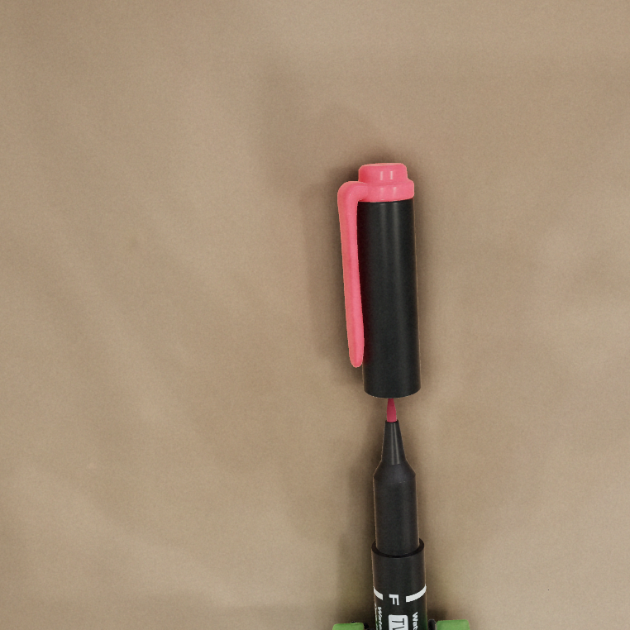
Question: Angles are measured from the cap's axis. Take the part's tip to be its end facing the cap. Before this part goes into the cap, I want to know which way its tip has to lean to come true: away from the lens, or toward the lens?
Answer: Toward the lens

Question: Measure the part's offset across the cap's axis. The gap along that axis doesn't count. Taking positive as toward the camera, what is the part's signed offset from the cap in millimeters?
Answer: -2.6 mm
